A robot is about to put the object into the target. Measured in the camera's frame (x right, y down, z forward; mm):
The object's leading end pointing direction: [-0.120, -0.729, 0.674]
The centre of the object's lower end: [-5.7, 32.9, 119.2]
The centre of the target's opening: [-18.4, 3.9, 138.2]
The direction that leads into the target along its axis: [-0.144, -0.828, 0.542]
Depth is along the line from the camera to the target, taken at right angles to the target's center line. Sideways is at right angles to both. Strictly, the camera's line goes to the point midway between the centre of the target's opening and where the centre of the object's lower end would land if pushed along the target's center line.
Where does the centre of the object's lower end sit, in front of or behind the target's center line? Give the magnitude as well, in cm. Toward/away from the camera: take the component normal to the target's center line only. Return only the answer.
0.03 cm in front
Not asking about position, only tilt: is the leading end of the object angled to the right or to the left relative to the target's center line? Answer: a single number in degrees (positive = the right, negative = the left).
2
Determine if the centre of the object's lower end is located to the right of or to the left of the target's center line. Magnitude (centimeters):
0.75 cm right
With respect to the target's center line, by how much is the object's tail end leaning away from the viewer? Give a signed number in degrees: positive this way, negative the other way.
-9
